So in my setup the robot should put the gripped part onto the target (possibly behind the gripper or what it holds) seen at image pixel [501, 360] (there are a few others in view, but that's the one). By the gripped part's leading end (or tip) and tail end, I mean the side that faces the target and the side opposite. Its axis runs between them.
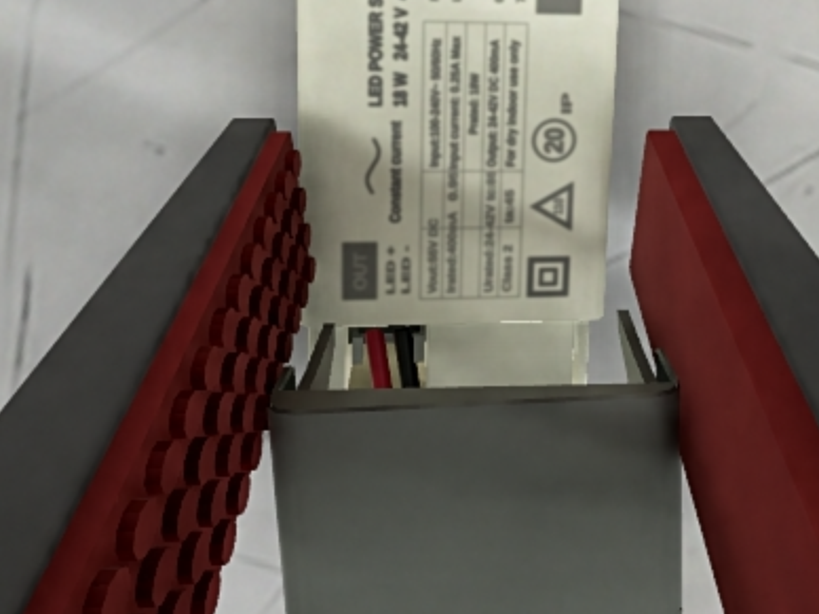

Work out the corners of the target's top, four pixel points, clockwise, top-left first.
(426, 318), (576, 312), (573, 401), (426, 409)
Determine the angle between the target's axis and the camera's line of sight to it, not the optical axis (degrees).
30 degrees
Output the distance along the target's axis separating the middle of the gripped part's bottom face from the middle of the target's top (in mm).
10.1 mm
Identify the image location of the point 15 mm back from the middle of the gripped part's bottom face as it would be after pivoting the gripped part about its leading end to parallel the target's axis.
(493, 494)
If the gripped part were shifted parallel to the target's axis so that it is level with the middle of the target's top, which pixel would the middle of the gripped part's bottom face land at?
(473, 358)
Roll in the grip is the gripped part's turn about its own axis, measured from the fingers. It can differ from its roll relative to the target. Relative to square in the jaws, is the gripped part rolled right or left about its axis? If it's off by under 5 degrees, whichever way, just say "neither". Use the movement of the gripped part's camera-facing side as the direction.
neither
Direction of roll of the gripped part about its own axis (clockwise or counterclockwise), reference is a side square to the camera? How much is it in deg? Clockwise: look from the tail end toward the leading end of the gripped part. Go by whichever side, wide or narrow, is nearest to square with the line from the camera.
counterclockwise, 3 degrees
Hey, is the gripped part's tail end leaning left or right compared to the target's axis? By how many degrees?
left, 5 degrees
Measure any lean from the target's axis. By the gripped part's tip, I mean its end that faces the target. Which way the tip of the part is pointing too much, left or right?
It points too much to the right.
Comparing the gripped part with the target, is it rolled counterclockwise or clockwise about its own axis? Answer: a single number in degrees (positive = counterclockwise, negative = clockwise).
+3
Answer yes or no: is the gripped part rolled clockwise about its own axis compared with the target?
no
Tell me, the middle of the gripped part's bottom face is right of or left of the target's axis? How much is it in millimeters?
left, 3.6 mm
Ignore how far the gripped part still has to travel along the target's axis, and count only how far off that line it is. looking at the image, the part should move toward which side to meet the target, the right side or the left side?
the right side
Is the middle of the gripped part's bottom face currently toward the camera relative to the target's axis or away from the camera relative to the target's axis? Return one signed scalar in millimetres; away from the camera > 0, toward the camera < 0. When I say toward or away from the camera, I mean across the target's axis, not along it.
-1.2
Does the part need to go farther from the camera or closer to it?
Farther from the camera, by 1.2 mm.
